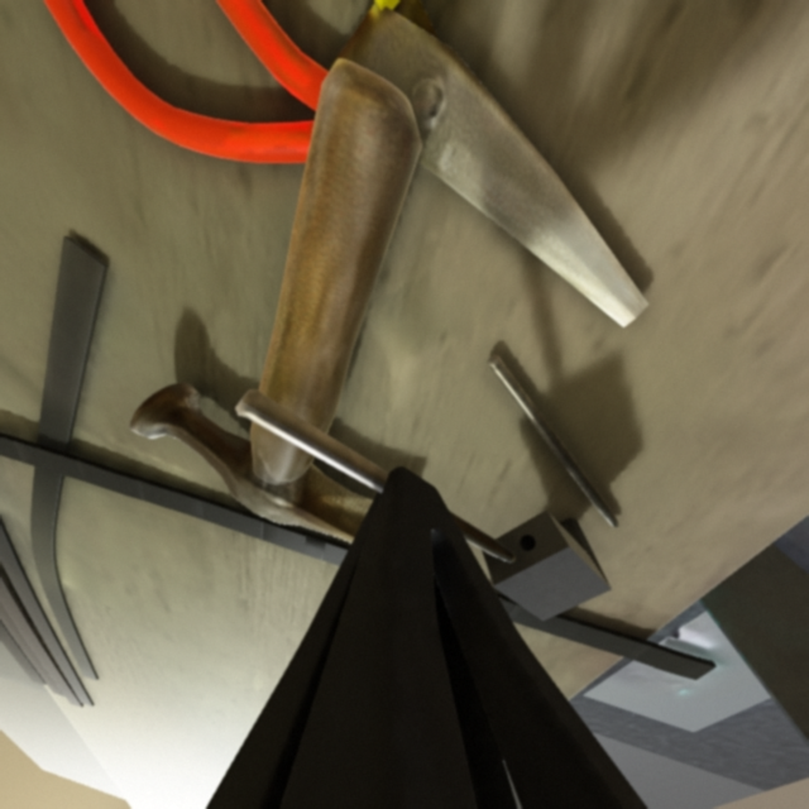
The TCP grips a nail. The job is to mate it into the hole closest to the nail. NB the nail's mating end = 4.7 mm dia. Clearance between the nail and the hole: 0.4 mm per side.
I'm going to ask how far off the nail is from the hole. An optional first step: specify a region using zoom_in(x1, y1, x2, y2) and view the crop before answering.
zoom_in(420, 490, 550, 620)
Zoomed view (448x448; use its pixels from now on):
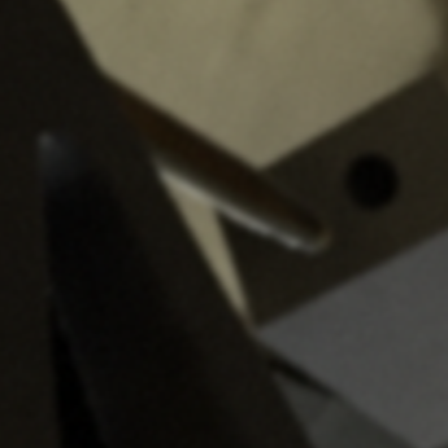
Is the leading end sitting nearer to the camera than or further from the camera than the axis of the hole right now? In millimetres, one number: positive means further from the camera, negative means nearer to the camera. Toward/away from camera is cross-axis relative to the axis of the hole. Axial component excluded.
1.1
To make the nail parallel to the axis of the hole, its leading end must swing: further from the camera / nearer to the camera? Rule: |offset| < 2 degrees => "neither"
nearer
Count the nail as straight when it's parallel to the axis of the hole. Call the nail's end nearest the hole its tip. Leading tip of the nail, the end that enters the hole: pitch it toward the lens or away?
Toward the lens
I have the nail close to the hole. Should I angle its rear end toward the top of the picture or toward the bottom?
Top
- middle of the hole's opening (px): [371, 181]
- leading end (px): [312, 231]
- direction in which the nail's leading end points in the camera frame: [0.66, 0.55, 0.50]
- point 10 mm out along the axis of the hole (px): [320, 135]
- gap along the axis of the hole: 1.0 mm
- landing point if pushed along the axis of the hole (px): [318, 236]
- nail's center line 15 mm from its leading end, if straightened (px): [230, 164]
